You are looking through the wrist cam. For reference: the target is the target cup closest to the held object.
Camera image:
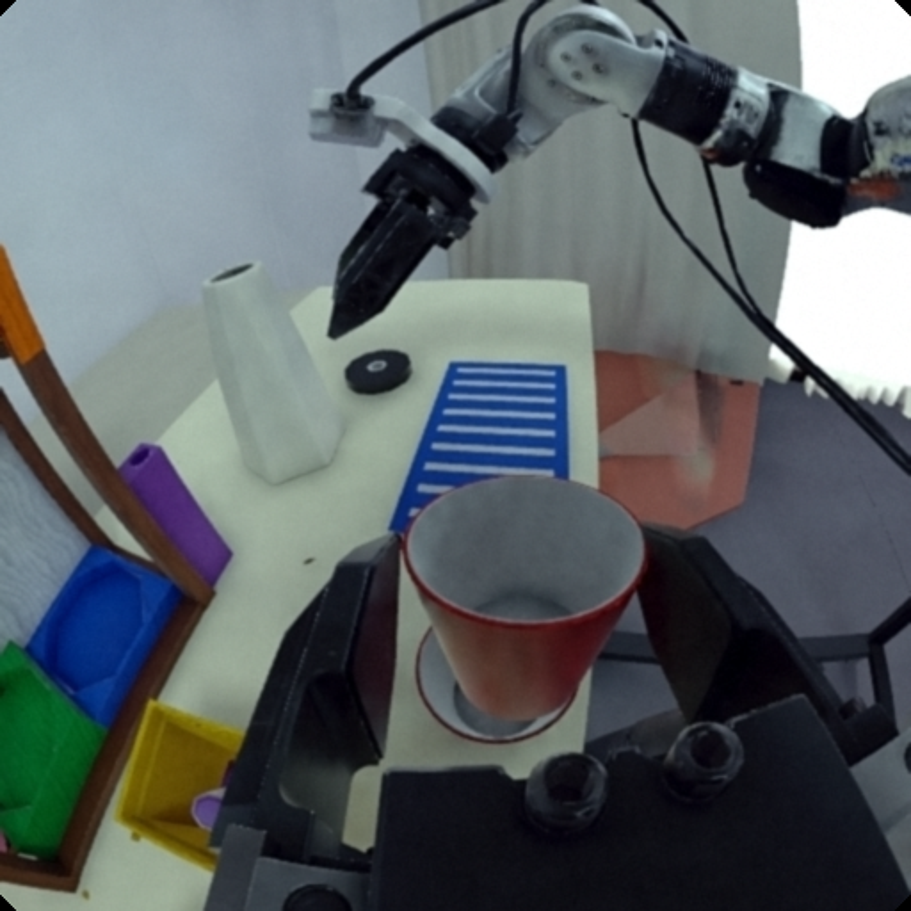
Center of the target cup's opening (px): [498, 663]
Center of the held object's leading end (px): [518, 670]
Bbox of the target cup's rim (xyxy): [420, 596, 576, 738]
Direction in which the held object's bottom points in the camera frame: [0.06, 0.90, 0.44]
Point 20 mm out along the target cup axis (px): [498, 639]
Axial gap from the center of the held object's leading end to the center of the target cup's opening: 11.7 mm
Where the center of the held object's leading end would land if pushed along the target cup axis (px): [517, 681]
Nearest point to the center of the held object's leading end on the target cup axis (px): [498, 650]
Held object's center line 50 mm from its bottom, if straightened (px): [526, 585]
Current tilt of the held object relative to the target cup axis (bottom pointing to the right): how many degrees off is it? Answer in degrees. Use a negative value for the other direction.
0
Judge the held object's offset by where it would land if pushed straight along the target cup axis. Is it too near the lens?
Yes
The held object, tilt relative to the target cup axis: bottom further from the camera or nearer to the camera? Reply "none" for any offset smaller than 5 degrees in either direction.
Nearer
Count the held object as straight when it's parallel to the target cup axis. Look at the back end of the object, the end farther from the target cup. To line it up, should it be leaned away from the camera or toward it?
Toward it
